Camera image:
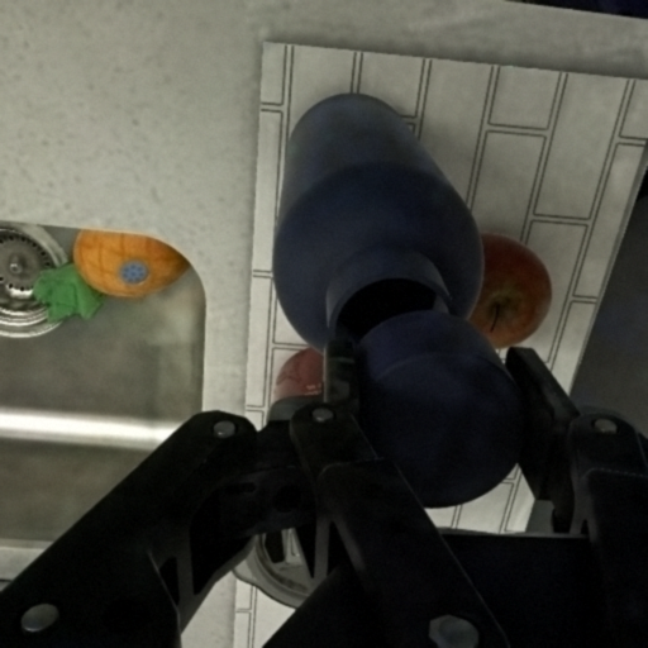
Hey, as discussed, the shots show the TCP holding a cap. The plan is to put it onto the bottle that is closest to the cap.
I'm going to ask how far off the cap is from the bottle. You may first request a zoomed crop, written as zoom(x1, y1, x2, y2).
zoom(280, 160, 620, 500)
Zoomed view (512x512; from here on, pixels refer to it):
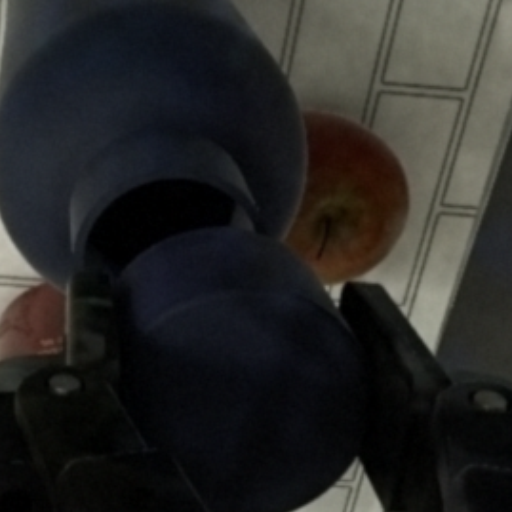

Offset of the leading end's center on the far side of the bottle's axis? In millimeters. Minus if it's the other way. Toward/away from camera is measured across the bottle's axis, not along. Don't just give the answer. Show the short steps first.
Leading end at (213, 335), bottle at (170, 259)
Gap along the axis ≈ 10.8 mm
Pushed straight on, it lands at (204, 305)
Its miss has a component of 53.1 px farther from the camera
Scale that way ≈ 4.64 px/mm
Offset = 53.1 / 4.64 = 11.4 mm
Final answer: 11.4

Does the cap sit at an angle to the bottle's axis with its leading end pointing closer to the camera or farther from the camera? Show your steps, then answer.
Leading end at (213, 335)
20 mm back along its center line: (230, 390)
If it were straight, that would be at (232, 401)
The difference has a component of 10.0 px closer to the camera
At about 5.05 px/mm, that's 10.0 / 5.05 = 2.0 mm
Its back end leans asin(2.0 / 20) = 6° that way, so its leading end points farther from the camera
Final answer: Farther
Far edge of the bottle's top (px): (193, 339)
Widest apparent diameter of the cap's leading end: 237 px
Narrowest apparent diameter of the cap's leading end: 209 px
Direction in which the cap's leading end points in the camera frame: [0.00, -0.36, 0.93]
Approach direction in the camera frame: [-0.02, -0.45, 0.89]
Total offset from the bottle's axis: 12.1 mm
